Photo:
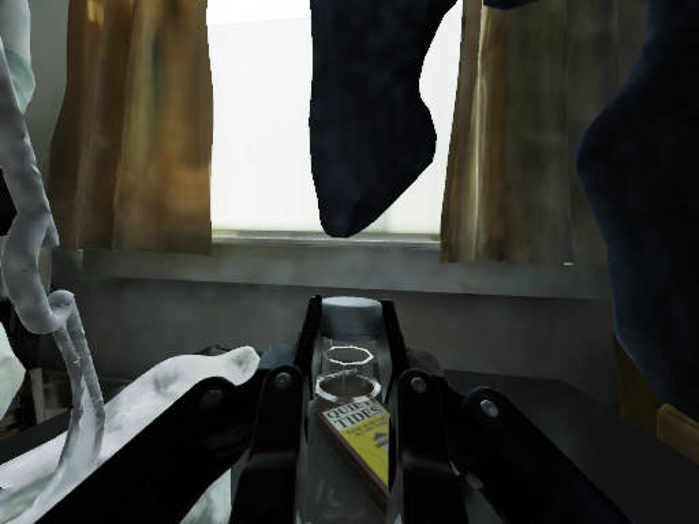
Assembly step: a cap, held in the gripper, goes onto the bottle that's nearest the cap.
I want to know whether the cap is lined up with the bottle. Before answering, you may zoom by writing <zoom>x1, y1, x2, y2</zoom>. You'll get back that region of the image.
<zoom>270, 270, 410, 410</zoom>
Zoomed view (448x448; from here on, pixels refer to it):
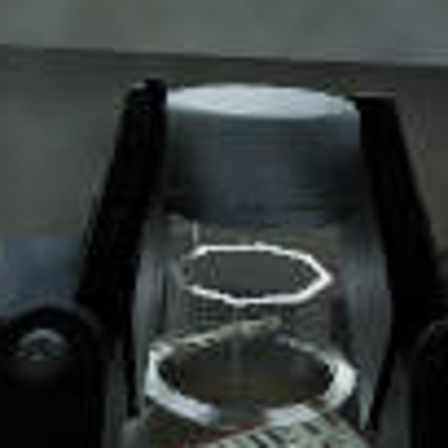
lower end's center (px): (257, 199)
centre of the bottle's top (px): (249, 271)
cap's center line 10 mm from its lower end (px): (260, 128)
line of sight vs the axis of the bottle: 70 degrees
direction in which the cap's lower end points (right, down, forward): [-0.05, 1.00, -0.01]
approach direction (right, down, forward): [-0.04, 1.00, -0.02]
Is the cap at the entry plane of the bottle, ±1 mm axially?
no
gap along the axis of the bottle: 10.2 mm
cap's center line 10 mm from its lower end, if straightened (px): (260, 128)
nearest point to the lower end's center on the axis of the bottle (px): (253, 198)
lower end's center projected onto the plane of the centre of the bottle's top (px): (253, 271)
